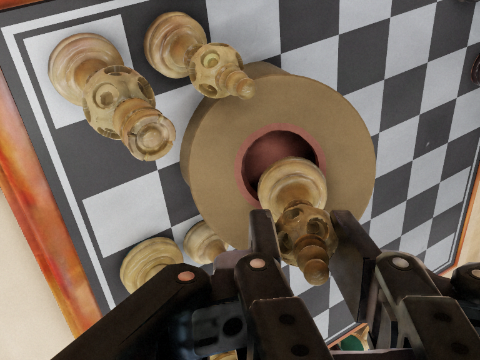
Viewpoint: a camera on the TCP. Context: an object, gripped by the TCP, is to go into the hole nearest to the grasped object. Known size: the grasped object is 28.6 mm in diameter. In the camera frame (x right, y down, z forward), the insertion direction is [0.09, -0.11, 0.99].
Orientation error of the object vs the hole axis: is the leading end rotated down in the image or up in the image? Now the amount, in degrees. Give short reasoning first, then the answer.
Leading end at [291, 188]
50 mm back along its center line: [309, 246]
If it were straight, that would be at [295, 209]
The difference has a component of 37.2 px down in the image
At about 3.13 px/mm, that's 37.2 / 3.13 = 11.9 mm
Its rear end leans asin(11.9 / 50) = 14° that way, so its leading end points up in the image
So: 14° up

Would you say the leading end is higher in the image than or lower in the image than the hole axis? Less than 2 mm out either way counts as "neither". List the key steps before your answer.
Leading end at [291, 188], hole at [280, 169]
Gap along the axis ≈ 5.2 mm
Pushed straight in, it lands at [291, 187]
Its miss has a component of 17.5 px down in the image
Scale that way ≈ 2.33 px/mm
Offset = 17.5 / 2.33 = 7.5 mm
So: lower

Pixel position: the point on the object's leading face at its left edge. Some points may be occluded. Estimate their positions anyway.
[257, 189]

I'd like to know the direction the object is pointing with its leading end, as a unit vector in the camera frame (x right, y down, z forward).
[-0.01, -0.35, 0.94]
